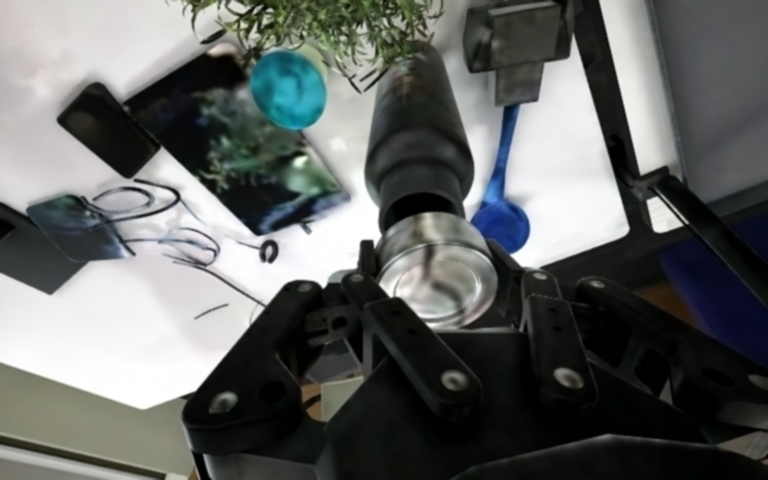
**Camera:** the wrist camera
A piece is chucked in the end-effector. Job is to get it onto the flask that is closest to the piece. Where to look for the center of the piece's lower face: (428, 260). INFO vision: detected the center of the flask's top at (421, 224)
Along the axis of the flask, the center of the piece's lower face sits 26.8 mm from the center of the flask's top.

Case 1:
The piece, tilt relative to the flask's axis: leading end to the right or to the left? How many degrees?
Left, 5.9 deg
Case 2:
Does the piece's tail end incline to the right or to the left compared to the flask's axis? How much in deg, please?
Right, 5.9 deg
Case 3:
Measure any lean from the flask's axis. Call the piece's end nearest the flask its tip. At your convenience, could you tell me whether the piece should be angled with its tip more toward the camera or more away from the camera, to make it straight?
Toward
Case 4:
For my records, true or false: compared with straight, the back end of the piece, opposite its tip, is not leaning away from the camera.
True
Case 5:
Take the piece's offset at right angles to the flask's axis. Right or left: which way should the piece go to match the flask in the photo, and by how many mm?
Left, 2 mm
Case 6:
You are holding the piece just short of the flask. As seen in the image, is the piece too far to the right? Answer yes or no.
Yes
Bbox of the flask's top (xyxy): [378, 188, 466, 254]
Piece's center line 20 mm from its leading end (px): (435, 288)
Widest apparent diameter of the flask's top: 88 px
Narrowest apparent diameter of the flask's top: 66 px
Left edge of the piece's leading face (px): (372, 267)
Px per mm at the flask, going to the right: 1.8
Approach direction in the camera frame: [0.04, -0.69, 0.73]
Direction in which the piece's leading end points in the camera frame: [-0.05, -0.58, 0.81]
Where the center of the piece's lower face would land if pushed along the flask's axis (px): (425, 224)
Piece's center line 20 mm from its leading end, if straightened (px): (431, 292)
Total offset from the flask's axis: 2 mm
